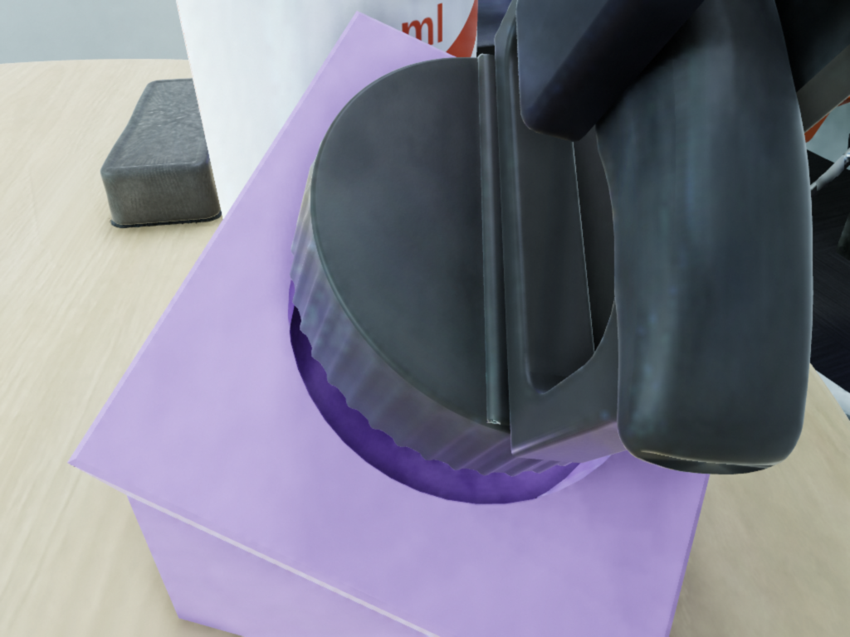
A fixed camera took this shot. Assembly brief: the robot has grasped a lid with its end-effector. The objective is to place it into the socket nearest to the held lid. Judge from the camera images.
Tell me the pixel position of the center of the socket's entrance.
(479, 310)
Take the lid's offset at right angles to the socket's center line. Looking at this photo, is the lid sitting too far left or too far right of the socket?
It's sitting too far left.
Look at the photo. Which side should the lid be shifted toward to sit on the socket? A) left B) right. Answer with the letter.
B
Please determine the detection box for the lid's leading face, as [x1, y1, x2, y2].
[290, 132, 648, 476]
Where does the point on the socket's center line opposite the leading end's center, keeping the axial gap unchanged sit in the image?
(487, 298)
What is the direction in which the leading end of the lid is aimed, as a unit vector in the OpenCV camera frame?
[-0.30, 0.42, 0.86]
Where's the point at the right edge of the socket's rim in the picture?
(656, 321)
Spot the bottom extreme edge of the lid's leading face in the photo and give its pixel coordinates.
(495, 477)
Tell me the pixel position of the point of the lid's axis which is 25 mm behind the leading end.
(544, 209)
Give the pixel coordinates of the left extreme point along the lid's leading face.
(289, 259)
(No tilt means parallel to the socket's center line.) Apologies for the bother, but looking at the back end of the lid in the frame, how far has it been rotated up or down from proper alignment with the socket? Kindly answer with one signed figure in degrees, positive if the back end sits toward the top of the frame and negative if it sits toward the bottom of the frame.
+5°
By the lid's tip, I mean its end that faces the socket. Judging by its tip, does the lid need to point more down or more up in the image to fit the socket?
up
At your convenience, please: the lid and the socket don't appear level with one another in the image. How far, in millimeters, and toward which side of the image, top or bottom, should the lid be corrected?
Toward the bottom, 2.3 mm
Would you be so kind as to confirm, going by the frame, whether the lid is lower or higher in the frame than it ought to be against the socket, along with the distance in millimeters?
Higher, 2.3 mm
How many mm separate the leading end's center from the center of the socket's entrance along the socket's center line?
5.8 mm
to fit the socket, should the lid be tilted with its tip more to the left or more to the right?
right
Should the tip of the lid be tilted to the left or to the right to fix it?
The tip should be tilted to the right.
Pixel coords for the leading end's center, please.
(481, 286)
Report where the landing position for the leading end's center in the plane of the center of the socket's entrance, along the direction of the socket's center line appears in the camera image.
(474, 298)
